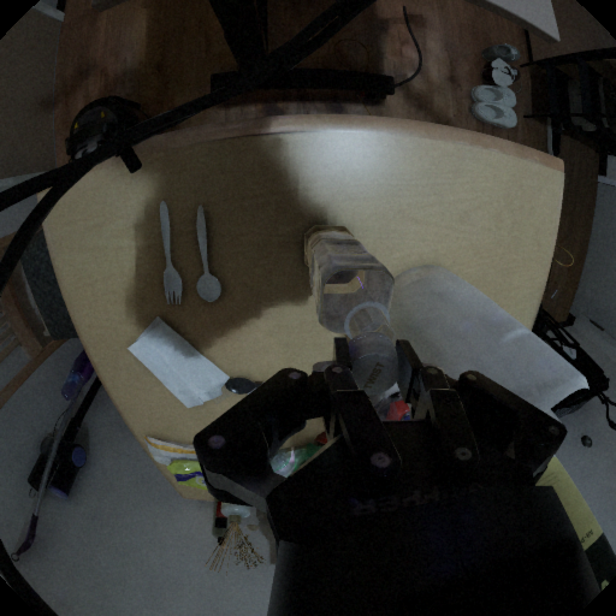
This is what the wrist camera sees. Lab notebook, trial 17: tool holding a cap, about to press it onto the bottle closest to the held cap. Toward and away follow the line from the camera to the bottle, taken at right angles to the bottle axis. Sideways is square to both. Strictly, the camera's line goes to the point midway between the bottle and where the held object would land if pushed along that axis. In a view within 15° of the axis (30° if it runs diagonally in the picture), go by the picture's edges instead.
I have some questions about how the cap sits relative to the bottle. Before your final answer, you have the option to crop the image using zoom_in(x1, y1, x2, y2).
zoom_in(310, 290, 440, 420)
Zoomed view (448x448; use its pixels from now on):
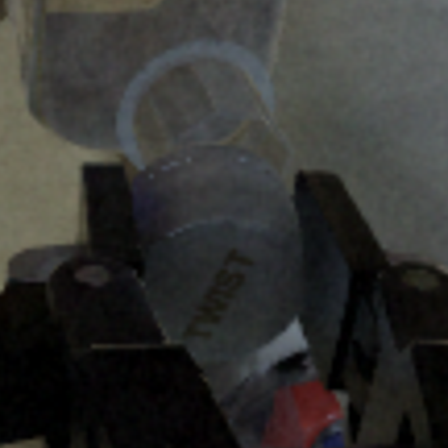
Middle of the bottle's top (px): [225, 172]
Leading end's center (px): [204, 222]
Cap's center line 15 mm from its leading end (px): [214, 273]
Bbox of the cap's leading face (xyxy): [114, 144, 292, 292]
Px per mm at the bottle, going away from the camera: 4.3
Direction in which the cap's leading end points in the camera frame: [0.07, -0.42, 0.91]
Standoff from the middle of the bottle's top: 0.6 cm
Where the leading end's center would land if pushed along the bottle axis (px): [195, 201]
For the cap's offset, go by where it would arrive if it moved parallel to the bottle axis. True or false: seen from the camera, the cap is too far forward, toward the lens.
False
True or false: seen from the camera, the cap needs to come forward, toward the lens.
True
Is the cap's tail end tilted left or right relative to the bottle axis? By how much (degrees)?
6° left
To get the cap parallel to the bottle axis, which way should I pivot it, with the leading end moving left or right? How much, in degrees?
6° left
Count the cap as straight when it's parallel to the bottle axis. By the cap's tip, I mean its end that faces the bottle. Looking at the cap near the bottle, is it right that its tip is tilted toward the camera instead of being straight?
No
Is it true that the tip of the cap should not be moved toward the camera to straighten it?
No
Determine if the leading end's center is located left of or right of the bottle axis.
Left
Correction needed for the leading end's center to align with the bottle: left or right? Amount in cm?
0.7 cm right
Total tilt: 9°
